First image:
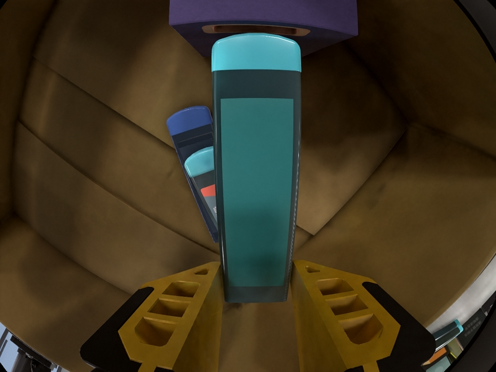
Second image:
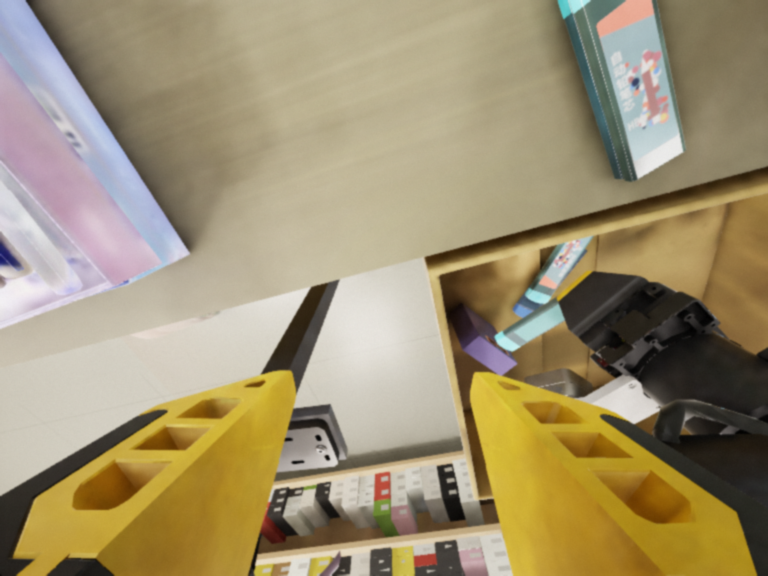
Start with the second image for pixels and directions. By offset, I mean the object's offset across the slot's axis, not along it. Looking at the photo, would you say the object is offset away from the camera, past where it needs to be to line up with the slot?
No

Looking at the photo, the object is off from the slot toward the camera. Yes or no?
Yes

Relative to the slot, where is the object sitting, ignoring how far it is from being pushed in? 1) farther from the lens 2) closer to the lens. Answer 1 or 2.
2

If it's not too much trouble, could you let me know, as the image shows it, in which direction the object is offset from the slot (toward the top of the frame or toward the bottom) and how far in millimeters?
Toward the bottom of the frame, 2.0 mm

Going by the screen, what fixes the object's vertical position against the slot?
Bring it higher

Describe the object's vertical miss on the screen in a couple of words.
Too far down

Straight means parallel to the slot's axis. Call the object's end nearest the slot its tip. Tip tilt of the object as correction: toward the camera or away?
As correction, the tip should be tilted 8° toward the camera.

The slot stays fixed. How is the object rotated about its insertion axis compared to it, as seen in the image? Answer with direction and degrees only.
counterclockwise 4 degrees

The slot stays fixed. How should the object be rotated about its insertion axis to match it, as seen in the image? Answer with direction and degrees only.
clockwise 4 degrees

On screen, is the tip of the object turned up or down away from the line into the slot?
up
